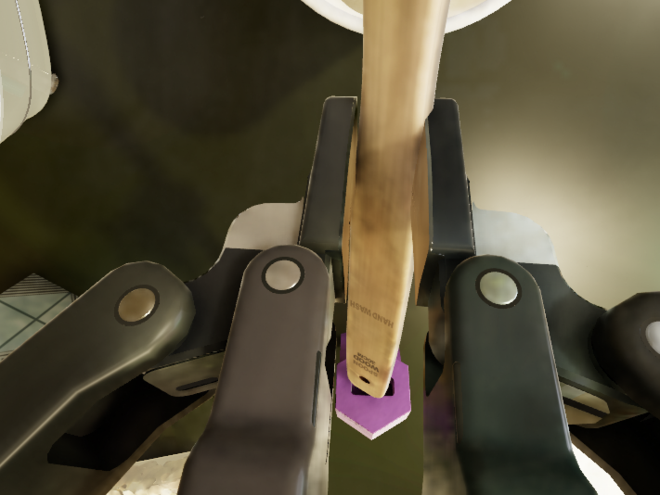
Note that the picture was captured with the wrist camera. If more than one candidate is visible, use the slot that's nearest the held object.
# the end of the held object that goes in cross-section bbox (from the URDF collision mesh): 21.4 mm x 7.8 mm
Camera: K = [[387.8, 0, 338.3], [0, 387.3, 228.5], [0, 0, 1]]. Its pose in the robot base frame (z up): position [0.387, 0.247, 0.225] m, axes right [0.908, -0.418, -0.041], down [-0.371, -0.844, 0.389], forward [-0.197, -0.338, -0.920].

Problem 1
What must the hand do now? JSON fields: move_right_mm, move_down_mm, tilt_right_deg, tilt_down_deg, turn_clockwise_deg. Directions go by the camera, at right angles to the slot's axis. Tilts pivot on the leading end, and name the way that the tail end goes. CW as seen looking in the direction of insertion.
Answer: {"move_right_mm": 3.0, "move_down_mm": -0.1, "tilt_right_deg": -1, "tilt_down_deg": 4, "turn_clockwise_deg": -29}
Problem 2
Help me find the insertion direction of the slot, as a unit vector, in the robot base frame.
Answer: [-0.33, -0.77, -0.54]
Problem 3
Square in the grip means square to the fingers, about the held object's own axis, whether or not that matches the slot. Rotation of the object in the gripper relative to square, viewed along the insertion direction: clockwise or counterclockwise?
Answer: Clockwise
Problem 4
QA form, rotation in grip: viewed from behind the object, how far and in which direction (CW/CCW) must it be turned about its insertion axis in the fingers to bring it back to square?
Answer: 26° CCW
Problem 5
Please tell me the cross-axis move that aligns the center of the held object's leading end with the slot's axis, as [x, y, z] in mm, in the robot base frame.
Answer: [2.7, -1.1, -0.1]
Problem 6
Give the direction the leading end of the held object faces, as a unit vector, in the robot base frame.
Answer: [-0.36, -0.80, -0.48]
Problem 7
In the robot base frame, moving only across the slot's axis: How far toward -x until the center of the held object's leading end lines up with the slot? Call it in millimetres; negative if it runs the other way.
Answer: -2.7
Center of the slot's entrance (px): (372, 386)
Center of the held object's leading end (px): (367, 385)
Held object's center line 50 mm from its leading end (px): (370, 350)
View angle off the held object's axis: 17°
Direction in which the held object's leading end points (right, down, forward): [0.03, 0.62, 0.78]
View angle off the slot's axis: 13°
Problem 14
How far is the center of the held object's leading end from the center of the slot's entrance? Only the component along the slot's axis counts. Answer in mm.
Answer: Unclear when looking along the axis: probably 0 to 21 mm. A look from the side would settle it.
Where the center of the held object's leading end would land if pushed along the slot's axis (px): (367, 386)
